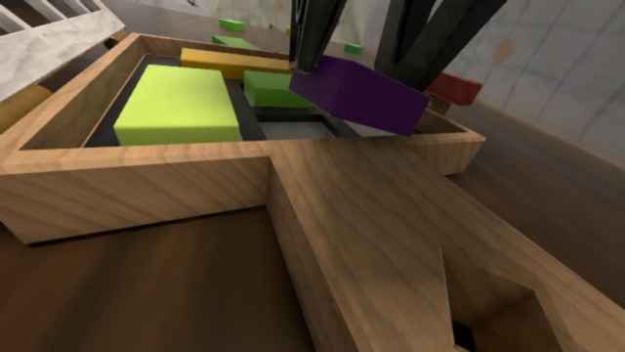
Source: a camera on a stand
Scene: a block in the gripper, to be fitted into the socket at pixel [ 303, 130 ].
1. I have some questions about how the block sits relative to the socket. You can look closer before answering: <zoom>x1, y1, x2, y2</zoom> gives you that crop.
<zoom>220, 0, 530, 310</zoom>
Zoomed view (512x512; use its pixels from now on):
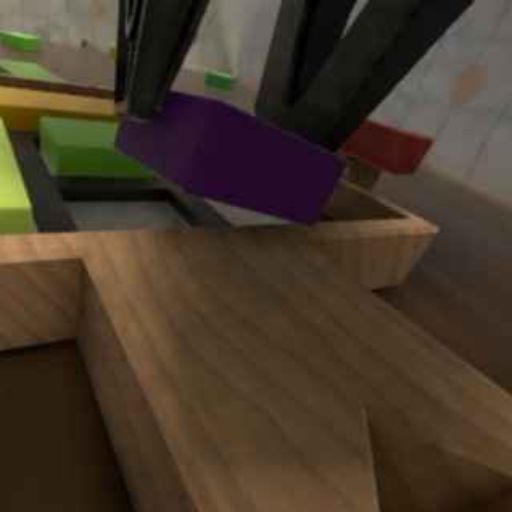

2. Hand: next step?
Tilt the block's tail end 7° to the left and 12° toward the viewer, pivoting on its bottom. Shift the block 12.2 mm to the left and 11.4 mm away from the viewer. Then guide it straight in.
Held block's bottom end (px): x=208, y=186
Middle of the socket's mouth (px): x=137, y=215
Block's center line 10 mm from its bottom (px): x=231, y=126
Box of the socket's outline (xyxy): [56, 187, 228, 256]
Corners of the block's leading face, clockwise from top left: x=110, y=148, x=221, y=182, x=315, y=229, x=183, y=193
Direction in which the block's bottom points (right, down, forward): [-0.32, 0.86, 0.40]
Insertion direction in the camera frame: [-0.18, 0.79, 0.59]
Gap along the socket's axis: 13.5 mm
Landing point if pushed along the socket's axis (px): x=189, y=252
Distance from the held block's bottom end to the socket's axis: 16.7 mm
